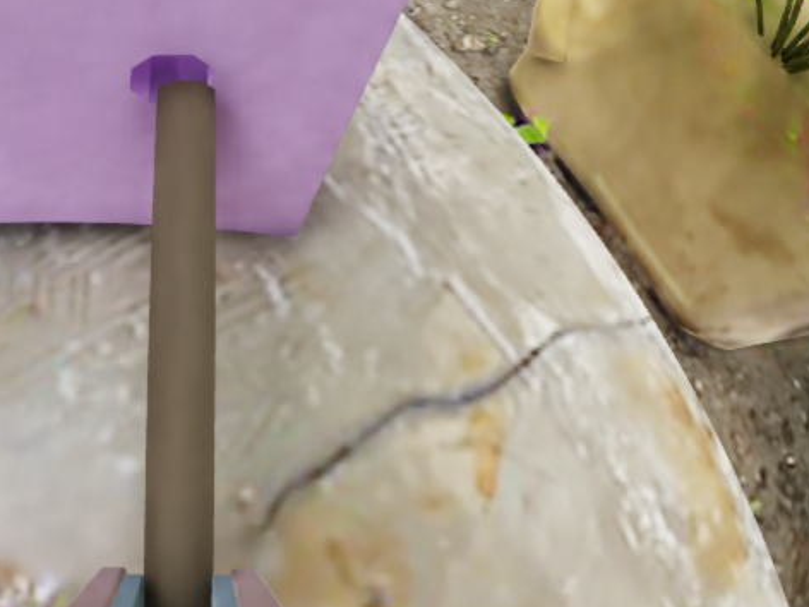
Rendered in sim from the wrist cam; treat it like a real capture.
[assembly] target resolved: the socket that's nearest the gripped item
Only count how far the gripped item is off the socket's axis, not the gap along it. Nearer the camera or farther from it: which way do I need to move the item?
Nearer the camera.
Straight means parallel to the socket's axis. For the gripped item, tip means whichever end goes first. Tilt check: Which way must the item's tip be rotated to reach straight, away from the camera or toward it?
The tip must be rotated 3.6° away from the camera.
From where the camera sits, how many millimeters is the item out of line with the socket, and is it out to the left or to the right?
2.8 mm, to the right
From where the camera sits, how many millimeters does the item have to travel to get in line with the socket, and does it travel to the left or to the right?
2.8 mm, to the left
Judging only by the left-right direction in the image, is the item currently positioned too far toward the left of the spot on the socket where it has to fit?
No
